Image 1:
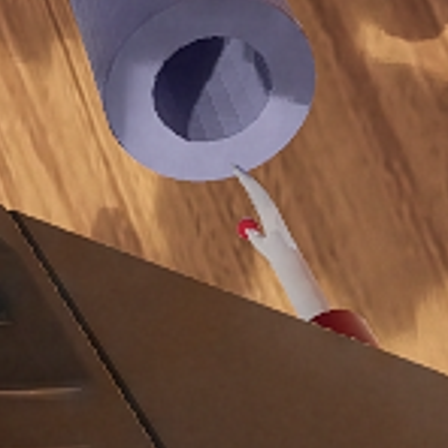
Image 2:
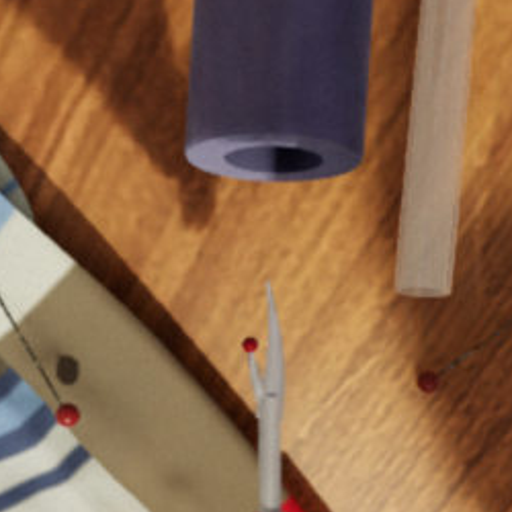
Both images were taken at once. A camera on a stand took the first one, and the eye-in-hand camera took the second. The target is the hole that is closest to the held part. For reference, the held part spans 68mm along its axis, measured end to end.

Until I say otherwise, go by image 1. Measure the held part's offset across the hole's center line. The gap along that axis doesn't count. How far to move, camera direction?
0.9 mm away from the camera.
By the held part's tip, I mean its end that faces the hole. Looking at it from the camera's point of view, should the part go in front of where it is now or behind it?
behind
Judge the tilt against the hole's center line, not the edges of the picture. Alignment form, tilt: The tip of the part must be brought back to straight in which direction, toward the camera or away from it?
The tip must be brought back 3° toward the camera.
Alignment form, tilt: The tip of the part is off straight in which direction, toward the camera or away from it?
The tip is off straight by 3° away from the camera.
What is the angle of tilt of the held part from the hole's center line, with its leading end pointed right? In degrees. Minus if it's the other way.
-3
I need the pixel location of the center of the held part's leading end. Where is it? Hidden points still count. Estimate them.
(235, 164)
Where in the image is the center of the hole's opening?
(211, 90)
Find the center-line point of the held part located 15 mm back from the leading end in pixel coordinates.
(282, 249)
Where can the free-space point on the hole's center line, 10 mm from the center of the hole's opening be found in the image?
(234, 144)
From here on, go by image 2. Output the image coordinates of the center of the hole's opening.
(272, 160)
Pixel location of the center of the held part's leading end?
(269, 280)
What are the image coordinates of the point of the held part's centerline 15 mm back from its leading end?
(270, 407)
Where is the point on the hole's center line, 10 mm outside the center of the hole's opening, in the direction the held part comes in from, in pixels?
(267, 244)
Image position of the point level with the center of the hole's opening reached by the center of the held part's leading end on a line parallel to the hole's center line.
(276, 158)
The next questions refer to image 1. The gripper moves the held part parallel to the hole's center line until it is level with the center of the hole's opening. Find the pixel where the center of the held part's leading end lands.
(203, 86)
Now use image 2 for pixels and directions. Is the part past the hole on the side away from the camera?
No
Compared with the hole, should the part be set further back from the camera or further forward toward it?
Further back
